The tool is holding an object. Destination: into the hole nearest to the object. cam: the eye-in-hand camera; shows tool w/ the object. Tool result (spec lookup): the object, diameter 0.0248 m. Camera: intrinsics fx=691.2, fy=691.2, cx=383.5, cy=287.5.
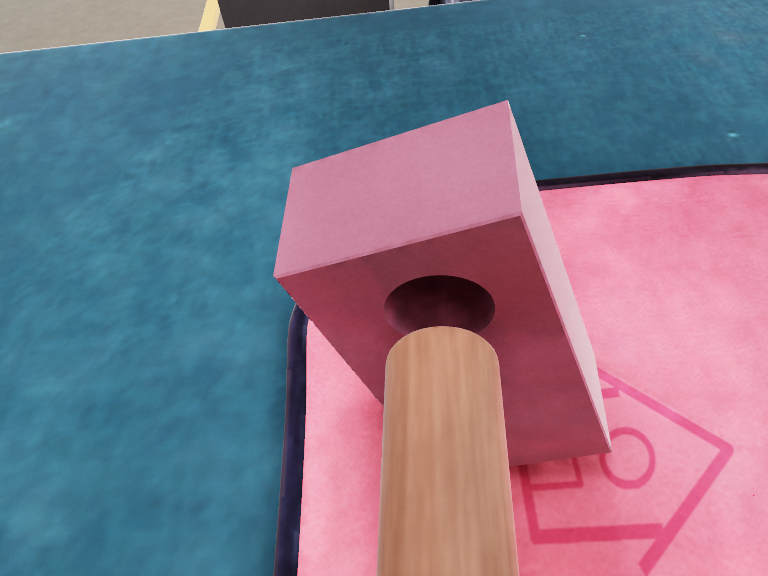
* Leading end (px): [441, 356]
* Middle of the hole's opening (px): [439, 310]
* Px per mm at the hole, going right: 4.3
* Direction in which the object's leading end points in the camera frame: [0.04, -0.72, 0.69]
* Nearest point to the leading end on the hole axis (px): [439, 355]
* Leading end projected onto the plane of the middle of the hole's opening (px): [440, 312]
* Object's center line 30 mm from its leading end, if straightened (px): [444, 485]
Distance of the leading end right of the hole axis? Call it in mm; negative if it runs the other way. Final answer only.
0.4
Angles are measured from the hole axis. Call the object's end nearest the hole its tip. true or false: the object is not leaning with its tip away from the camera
false
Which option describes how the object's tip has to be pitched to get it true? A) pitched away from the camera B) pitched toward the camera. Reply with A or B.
B
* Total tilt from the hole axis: 5 degrees
